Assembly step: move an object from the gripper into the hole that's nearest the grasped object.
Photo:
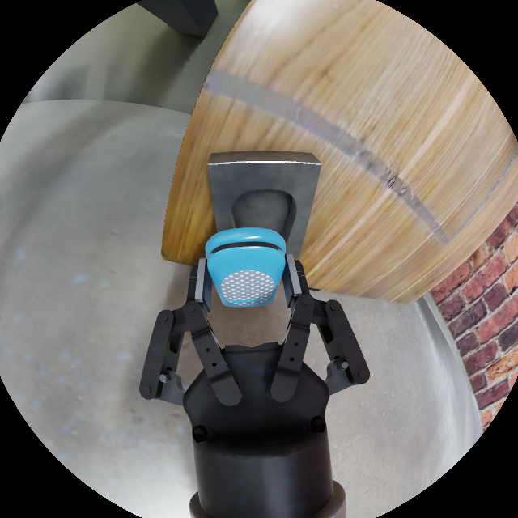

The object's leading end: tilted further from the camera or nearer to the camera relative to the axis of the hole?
Nearer
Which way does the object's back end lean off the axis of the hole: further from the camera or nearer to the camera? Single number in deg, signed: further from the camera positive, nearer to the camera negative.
10
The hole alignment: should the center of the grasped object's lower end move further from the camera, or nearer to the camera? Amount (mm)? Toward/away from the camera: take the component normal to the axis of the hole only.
2.1 mm further
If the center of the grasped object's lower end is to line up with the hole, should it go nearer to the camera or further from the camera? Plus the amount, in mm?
2.1 mm further
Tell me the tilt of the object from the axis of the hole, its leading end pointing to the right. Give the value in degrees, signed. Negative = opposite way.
2
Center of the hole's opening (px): (263, 224)
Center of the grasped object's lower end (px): (245, 256)
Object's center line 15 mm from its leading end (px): (246, 273)
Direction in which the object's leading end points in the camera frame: [-0.08, -0.86, 0.50]
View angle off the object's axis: 59°
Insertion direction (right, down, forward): [-0.10, -0.76, 0.64]
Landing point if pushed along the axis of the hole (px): (243, 225)
